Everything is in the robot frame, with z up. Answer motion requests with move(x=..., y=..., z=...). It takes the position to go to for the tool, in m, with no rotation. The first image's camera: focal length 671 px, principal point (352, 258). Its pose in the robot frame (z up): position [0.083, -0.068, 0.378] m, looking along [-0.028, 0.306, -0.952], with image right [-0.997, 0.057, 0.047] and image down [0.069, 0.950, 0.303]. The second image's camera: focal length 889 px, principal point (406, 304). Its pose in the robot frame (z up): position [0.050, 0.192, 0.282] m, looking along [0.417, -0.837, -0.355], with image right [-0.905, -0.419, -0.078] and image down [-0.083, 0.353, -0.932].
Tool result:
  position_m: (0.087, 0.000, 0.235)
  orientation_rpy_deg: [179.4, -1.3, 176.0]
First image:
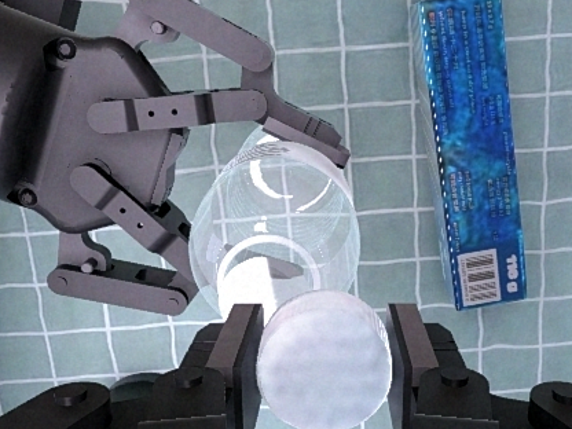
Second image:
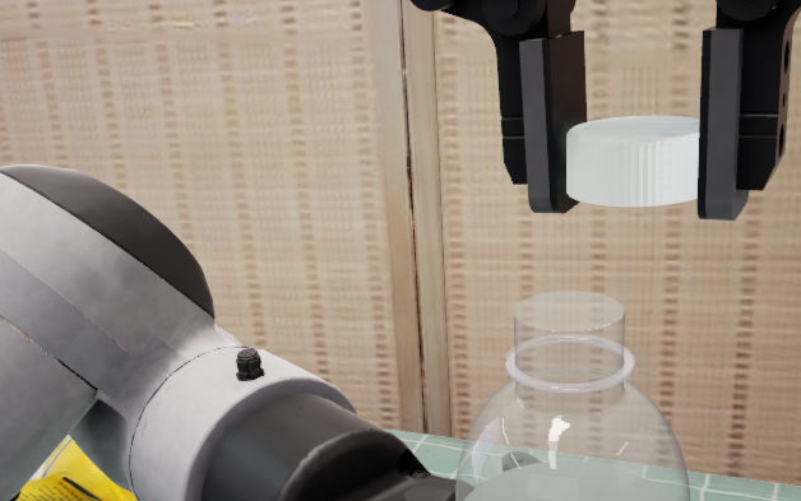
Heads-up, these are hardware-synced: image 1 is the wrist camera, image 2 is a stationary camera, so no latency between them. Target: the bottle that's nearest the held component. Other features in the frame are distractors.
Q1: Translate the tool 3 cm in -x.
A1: move(x=0.057, y=0.000, z=0.235)
